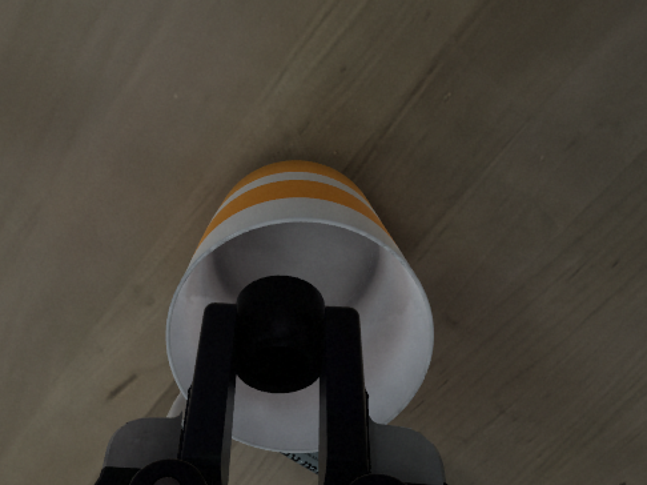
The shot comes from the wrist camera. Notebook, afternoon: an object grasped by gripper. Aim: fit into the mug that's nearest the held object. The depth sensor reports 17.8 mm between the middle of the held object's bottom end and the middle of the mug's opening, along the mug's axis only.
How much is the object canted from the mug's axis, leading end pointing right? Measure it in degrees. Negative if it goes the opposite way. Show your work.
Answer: Leading end at [280, 307]
10 mm back along its center line: [279, 341]
If it were straight, that would be at [279, 328]
The difference has a component of 1.3 px left
At about 4.66 px/mm, that's 1.3 / 4.66 = 0.3 mm
Its rear end leans asin(0.3 / 10) = 2° that way, so its leading end points right
So: 2

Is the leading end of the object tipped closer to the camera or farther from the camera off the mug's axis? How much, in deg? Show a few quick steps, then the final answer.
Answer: If it were straight, the object would be seen about 26° from end-on
It's seen about 46° from end-on
Its rear end leans 46 - 26 = 20° farther from the camera, so its leading end points closer to the camera
So: Closer, 20°

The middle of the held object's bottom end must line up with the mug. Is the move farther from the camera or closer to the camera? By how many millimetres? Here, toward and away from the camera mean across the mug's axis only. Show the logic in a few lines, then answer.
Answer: Leading end at [280, 307], mug at [298, 345]
Gap along the axis ≈ 17.8 mm
Pushed straight in, it lands at [280, 277]
Its miss has a component of 67.9 px closer to the camera
Scale that way ≈ 3.43 px/mm
Offset = 67.9 / 3.43 = 19.8 mm
So: Farther, 19.8 mm

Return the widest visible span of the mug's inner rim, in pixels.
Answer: 259 px

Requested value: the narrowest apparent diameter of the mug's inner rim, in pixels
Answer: 226 px

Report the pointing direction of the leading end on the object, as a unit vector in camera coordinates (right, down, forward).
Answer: [0.04, -0.67, 0.74]

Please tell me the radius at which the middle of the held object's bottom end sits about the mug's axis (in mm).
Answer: 20.3 mm
